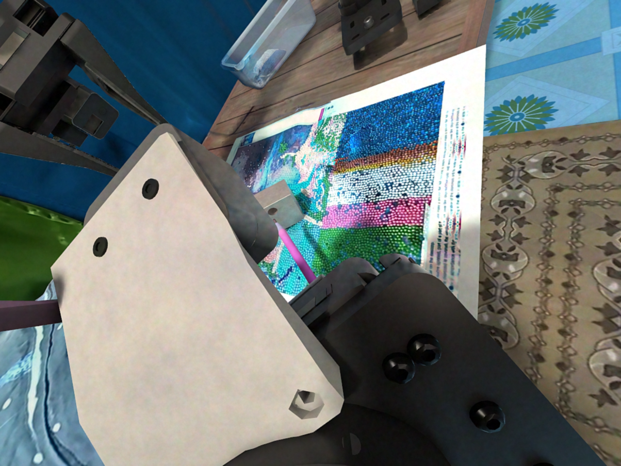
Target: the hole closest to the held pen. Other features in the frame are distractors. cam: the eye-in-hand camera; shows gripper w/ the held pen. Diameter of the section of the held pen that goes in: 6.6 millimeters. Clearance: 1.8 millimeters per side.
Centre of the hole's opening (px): (272, 211)
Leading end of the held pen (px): (273, 219)
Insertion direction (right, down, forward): [-0.32, -0.74, 0.59]
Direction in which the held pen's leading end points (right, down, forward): [-0.50, -0.67, 0.55]
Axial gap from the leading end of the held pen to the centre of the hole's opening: 19 mm
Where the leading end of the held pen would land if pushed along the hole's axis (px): (269, 206)
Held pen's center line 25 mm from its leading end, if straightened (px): (280, 240)
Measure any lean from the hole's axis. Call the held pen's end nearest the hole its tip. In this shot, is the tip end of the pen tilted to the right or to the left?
It's tilted to the left.
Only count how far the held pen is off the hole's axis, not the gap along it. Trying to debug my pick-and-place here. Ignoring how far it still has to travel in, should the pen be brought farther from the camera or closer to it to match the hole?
Farther
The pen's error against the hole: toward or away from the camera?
Toward
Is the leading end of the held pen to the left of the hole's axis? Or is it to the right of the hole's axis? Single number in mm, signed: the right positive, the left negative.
-1
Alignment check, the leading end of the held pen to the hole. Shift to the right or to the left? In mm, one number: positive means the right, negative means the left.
1
